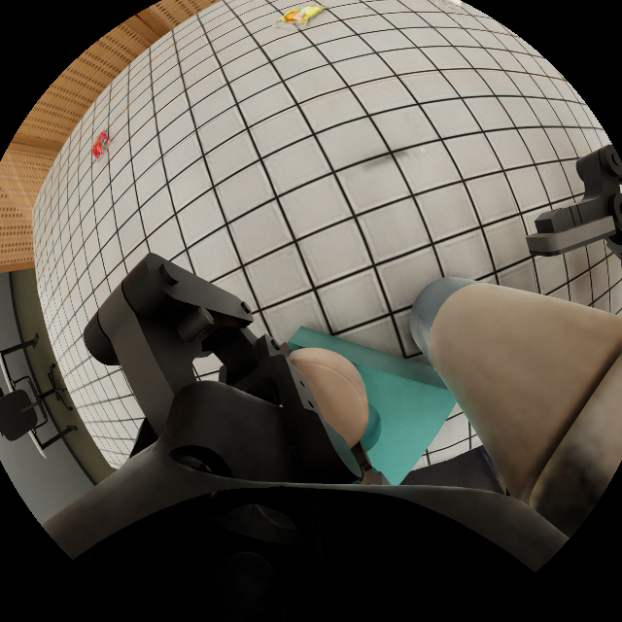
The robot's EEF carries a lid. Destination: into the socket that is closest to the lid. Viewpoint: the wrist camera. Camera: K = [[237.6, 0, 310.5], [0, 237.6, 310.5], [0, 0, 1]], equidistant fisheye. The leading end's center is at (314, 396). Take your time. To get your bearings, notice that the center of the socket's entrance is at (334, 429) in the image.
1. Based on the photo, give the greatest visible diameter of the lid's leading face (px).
101
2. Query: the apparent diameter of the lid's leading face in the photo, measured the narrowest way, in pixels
90
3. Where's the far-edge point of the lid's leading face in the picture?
(306, 437)
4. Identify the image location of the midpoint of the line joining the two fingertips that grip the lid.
(310, 403)
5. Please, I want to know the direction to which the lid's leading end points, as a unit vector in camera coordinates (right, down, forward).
[0.15, -0.08, 0.99]
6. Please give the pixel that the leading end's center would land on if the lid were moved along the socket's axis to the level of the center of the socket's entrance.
(316, 389)
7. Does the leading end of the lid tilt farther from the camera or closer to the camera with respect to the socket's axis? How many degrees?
7° farther
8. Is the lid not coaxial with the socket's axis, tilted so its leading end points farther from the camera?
Yes
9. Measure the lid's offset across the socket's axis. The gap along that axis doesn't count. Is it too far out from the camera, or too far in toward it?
Too far in toward the camera, 30.4 mm.
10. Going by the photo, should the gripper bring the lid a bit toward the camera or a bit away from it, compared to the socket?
A bit away from the camera, 30.4 mm.
